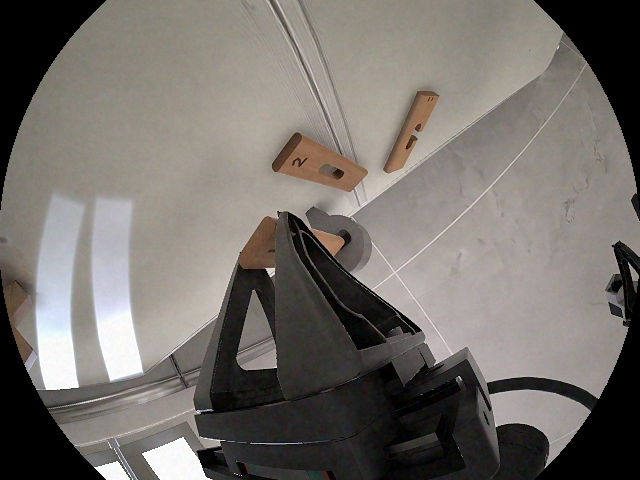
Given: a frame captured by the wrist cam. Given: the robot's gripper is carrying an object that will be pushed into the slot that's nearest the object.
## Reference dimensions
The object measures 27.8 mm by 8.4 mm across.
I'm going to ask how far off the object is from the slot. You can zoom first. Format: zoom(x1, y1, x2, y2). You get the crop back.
zoom(230, 190, 390, 350)
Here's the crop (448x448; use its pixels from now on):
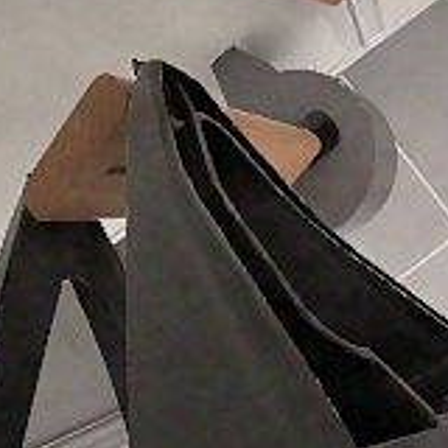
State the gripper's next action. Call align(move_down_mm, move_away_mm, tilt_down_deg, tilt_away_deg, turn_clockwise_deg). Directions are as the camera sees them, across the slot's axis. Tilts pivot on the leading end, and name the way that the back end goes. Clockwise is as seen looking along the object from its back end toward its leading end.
align(-5.2, 2.1, -1, 1, 11)
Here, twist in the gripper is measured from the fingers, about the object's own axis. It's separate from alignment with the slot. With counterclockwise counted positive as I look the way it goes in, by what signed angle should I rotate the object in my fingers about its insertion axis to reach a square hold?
-13°
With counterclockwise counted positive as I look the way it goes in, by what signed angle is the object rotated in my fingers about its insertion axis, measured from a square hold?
13°
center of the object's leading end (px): [284, 171]
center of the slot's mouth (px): [291, 154]
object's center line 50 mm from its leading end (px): [199, 162]
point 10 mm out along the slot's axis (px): [279, 152]
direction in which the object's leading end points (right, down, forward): [0.42, 0.08, 0.90]
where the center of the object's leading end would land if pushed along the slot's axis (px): [295, 172]
